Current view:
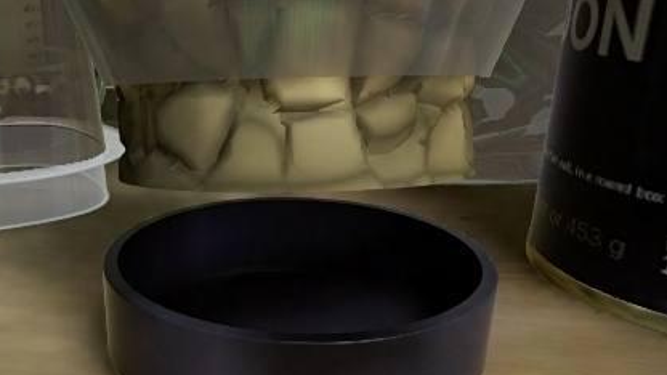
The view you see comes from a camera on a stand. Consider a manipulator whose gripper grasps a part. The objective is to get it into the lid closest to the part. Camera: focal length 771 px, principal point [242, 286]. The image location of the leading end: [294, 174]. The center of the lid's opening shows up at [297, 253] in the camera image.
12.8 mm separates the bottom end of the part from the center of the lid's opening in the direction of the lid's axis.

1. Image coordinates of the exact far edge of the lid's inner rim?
[298, 200]

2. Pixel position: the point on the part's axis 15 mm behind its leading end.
[294, 79]

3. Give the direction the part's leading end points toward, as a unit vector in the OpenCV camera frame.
[0.02, 0.97, 0.23]

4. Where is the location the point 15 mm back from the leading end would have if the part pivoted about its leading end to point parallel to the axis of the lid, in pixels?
[298, 80]

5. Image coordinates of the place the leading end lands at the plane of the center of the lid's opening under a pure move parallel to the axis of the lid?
[291, 247]

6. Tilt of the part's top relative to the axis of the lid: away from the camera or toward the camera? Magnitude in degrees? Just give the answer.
away, 10°

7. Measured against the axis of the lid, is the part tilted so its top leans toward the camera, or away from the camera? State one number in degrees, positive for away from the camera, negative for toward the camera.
10

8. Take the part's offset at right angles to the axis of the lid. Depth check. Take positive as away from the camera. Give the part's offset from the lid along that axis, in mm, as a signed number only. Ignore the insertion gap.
+2.5

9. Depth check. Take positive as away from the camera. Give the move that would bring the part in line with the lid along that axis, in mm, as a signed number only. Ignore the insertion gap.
-2.5

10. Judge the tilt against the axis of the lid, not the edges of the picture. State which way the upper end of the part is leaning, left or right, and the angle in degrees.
Left, 2 degrees
